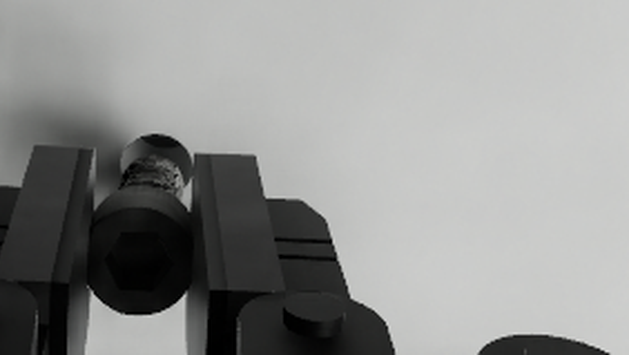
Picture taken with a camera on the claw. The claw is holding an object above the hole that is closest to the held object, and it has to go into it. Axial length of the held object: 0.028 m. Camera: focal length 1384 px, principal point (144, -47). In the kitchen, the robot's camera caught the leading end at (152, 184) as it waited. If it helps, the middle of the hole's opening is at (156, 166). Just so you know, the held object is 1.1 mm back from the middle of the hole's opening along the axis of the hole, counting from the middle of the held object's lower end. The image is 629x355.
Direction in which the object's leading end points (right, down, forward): [0.06, -0.13, 0.99]
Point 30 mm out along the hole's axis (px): (133, 301)
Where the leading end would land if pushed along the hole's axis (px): (153, 180)

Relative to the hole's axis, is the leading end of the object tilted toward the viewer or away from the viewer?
Away

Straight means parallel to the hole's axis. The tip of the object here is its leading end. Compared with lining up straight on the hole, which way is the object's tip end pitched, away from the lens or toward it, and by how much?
Away from the lens, 12°

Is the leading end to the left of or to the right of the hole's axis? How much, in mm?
0 mm

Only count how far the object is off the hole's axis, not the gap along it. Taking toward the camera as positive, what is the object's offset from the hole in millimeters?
-2 mm

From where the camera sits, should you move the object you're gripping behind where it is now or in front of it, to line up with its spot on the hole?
In front
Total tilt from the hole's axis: 12°
